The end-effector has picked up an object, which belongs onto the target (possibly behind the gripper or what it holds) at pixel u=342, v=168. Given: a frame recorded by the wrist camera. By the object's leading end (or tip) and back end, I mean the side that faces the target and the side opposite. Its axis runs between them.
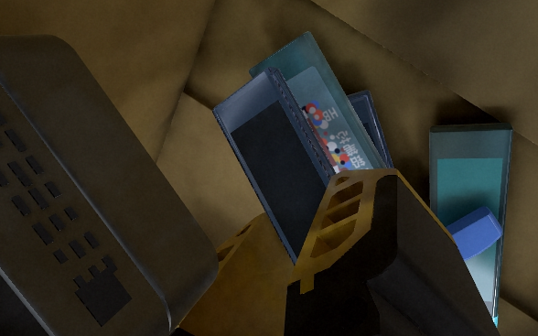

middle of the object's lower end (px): [310, 202]
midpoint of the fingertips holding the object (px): [307, 202]
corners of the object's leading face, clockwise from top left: [222, 109], [278, 66], [411, 307], [340, 330]
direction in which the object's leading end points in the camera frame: [0.42, -0.17, 0.89]
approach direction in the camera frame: [0.32, -0.46, 0.83]
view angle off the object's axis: 27°

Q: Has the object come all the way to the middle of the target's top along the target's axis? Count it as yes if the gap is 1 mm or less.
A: no
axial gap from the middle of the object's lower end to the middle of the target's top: 28.7 mm
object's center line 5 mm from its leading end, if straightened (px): [306, 209]
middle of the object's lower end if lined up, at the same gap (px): [326, 203]
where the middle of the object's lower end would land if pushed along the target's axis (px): [328, 168]

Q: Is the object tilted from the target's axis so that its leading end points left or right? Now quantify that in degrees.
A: right, 12°

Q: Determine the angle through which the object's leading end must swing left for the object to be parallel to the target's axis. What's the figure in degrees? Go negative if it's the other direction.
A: 12

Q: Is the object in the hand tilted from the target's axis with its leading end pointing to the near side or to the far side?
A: far side

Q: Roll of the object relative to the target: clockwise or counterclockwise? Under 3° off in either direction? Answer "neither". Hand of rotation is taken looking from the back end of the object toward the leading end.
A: counterclockwise

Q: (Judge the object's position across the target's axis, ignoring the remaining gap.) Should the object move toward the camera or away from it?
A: toward

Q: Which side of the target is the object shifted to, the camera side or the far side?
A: The far side, 2.9 mm.
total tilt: 18°
